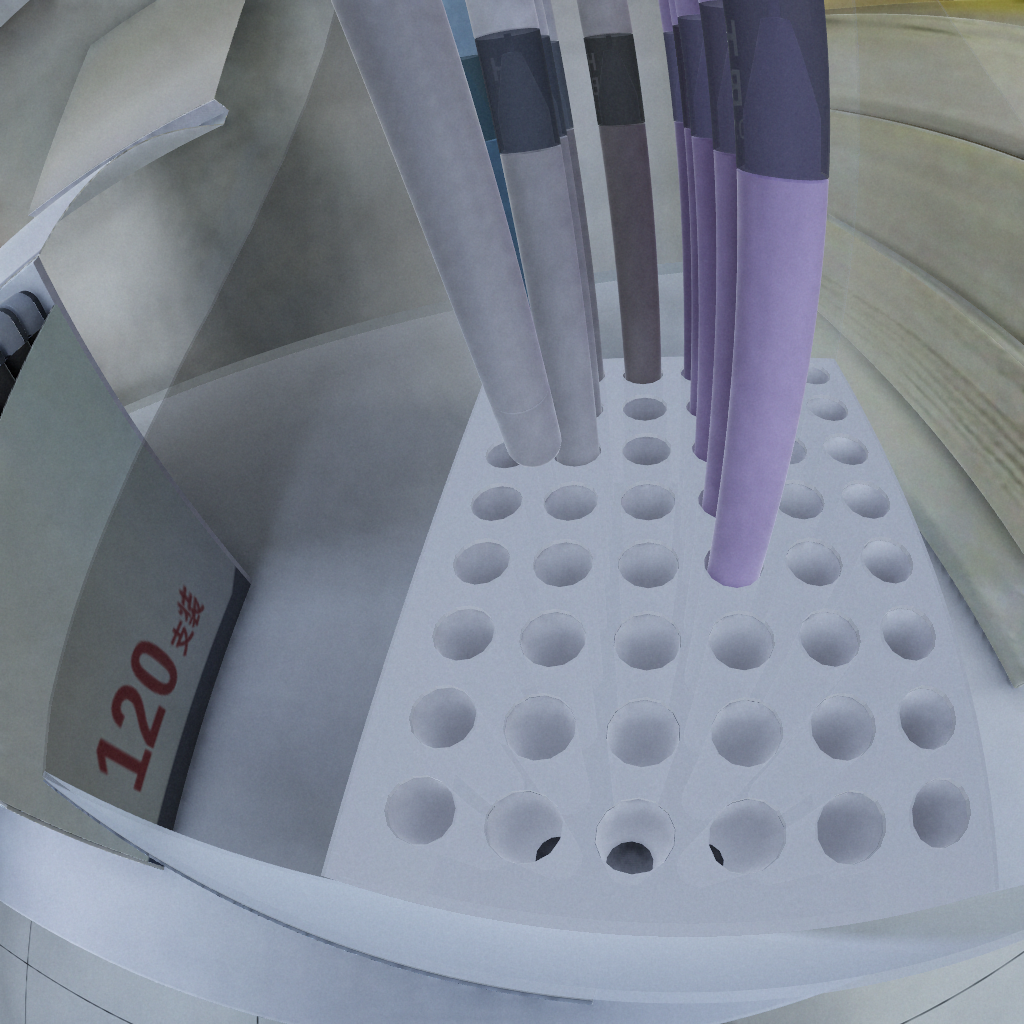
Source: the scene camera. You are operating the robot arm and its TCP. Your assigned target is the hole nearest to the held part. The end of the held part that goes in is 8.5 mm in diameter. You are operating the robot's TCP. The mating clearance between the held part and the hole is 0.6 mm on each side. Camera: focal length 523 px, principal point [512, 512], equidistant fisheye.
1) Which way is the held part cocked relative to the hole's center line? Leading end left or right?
Right

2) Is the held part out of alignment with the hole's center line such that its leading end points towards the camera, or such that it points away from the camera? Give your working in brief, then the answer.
If it were straight, the held part would be seen about 51° from end-on
It's seen about 39° from end-on
Its rear end leans 51 - 39 = 12° towards the camera, so its leading end points away from the camera
Final answer: Away

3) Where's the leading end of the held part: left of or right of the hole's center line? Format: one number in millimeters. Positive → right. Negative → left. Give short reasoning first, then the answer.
Leading end at [535, 448], hole at [570, 500]
Gap along the axis ≈ 14.4 mm
Pushed straight in, it lands at [548, 511]
Its miss has a component of 23.7 px left
Scale that way ≈ 5.68 px/mm
Offset = 23.7 / 5.68 = 4.2 mm
Final answer: -4.2

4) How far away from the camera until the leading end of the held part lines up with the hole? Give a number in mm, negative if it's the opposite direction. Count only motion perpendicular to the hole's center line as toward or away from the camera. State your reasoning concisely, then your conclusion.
Leading end at [535, 448], hole at [570, 500]
Gap along the axis ≈ 14.4 mm
Pushed straight in, it lands at [548, 511]
Its miss has a component of 7.3 px towards the camera
Scale that way ≈ 4.06 px/mm
Offset = 7.3 / 4.06 = 1.8 mm
Final answer: 1.8

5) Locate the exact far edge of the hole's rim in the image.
[566, 481]

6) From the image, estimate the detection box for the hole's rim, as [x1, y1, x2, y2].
[544, 481, 597, 520]

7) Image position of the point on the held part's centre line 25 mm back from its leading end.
[497, 324]

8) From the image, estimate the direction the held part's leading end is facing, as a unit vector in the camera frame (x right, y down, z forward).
[0.22, 0.51, 0.83]

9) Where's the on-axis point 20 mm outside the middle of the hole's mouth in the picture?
[555, 408]

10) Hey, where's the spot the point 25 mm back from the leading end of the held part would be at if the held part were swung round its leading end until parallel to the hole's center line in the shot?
[504, 301]
